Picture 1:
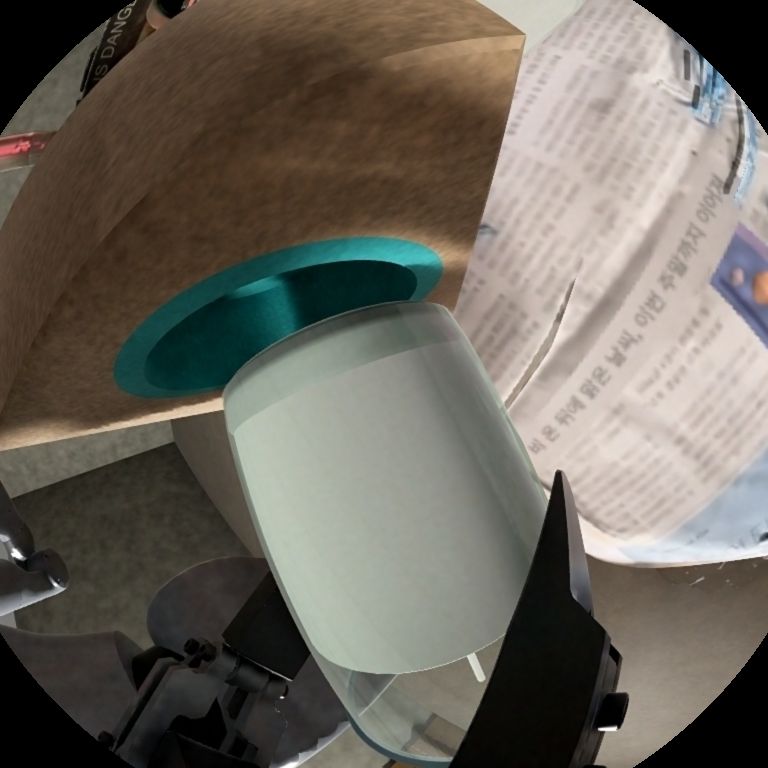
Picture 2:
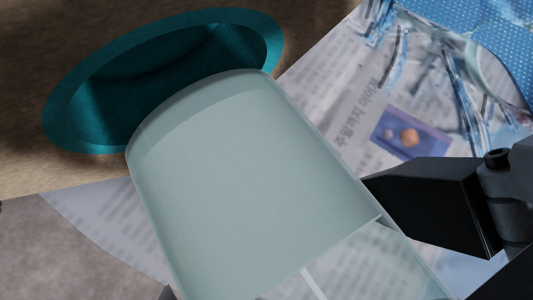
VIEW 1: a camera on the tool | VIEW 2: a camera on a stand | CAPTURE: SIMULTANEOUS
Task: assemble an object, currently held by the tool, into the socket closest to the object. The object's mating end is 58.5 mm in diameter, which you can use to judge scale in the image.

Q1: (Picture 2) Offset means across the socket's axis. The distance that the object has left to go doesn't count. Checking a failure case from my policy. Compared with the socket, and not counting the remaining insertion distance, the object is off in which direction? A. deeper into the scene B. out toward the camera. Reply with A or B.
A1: A

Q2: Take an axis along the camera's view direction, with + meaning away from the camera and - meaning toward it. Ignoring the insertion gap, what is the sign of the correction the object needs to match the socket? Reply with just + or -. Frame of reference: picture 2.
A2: -

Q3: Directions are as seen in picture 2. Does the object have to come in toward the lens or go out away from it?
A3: in

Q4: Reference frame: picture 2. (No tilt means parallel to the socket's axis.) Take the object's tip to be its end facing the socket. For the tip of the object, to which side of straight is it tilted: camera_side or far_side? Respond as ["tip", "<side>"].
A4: ["tip", "far_side"]

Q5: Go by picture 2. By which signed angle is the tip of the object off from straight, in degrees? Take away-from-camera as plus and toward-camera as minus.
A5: +3°

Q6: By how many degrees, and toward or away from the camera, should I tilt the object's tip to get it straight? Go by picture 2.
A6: 3 degrees, toward the camera.

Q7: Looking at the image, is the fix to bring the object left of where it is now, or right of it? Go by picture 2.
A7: The fix is to bring it left.

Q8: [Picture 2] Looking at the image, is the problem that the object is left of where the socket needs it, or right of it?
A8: It's right of it.

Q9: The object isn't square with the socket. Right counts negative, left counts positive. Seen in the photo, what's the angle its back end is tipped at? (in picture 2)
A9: -5°

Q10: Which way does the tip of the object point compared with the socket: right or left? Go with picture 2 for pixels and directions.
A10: Left

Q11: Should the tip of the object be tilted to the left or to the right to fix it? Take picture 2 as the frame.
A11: The tip should be tilted to the right.
